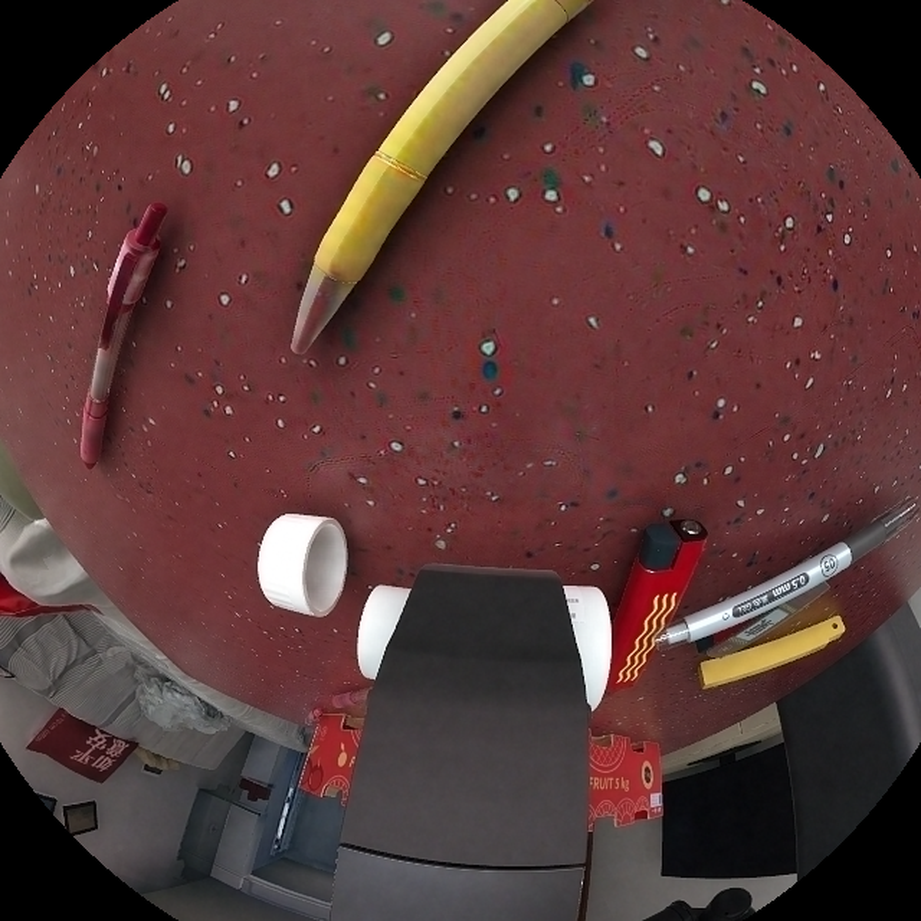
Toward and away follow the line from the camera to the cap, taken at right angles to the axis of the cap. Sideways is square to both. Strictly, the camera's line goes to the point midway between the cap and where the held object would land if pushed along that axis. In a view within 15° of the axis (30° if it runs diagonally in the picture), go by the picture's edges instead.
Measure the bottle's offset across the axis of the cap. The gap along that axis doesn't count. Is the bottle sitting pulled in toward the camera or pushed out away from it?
Pulled in toward the camera, 4.0 mm.

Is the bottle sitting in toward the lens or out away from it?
in

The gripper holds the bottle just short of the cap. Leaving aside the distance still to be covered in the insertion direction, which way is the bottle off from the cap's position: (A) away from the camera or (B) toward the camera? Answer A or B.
B

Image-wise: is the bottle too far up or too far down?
Too far down

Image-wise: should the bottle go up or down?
Up
